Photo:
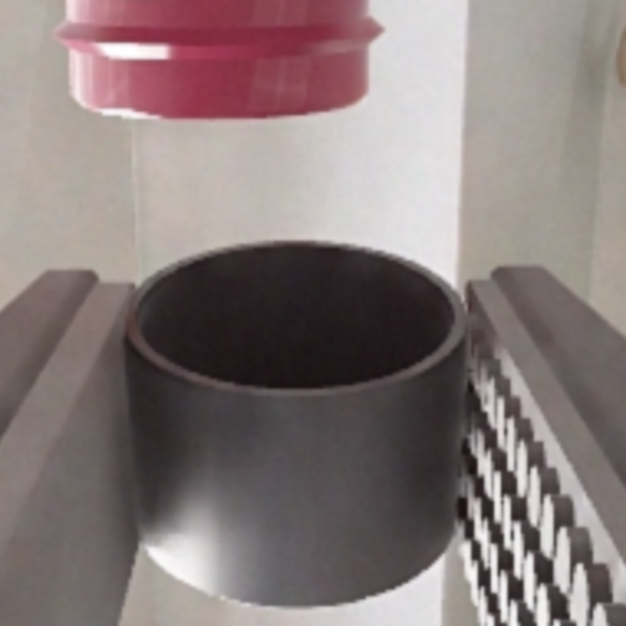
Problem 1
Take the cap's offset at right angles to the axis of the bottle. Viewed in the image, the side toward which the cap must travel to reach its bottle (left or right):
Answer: Left

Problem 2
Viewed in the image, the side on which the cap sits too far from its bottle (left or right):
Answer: Right

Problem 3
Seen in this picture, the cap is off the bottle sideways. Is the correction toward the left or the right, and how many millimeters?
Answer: Toward the left, 5 mm

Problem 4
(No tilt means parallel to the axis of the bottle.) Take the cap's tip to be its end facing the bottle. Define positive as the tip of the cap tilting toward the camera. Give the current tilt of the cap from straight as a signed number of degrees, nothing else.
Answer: 11

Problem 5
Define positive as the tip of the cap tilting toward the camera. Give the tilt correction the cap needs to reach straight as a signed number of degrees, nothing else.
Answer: -11

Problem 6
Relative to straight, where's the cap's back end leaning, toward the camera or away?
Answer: It's leaning away from the camera.

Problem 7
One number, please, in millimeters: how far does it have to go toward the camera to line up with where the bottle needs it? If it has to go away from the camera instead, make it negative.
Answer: -7 mm
